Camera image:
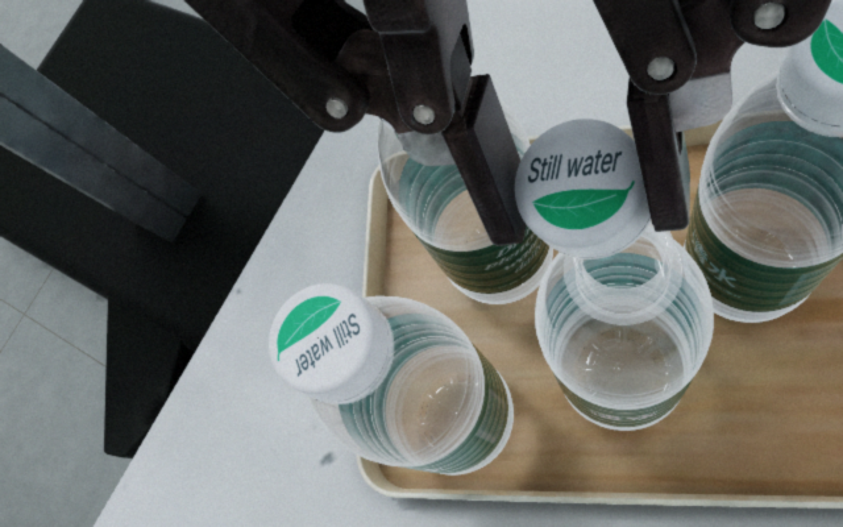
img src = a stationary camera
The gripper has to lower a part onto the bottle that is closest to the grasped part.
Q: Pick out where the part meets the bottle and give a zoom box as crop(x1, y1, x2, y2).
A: crop(460, 80, 730, 350)
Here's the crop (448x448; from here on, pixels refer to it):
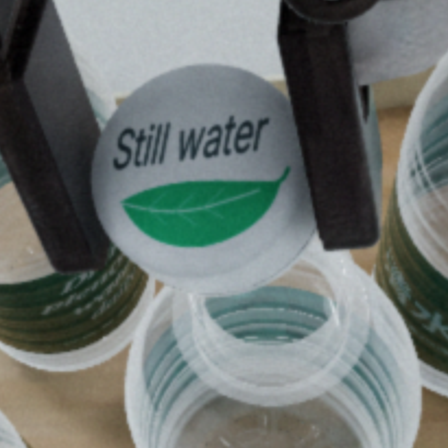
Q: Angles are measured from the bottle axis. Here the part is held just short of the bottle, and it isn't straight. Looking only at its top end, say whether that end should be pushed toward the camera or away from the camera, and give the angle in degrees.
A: Away from the camera, 10.2°
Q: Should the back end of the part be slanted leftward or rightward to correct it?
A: It should be slanted rightward.
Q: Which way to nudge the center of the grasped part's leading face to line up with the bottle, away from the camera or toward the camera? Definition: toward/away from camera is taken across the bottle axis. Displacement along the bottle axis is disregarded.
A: toward
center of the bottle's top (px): x=269, y=278
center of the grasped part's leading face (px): x=218, y=192
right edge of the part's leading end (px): x=329, y=179
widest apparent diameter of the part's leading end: 218 px
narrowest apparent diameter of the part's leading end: 202 px
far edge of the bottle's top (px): x=265, y=202
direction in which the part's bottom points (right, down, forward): [0.43, 0.13, 0.89]
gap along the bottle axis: 8.2 mm
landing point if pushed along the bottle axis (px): x=220, y=212
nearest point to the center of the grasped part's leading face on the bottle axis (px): x=269, y=260
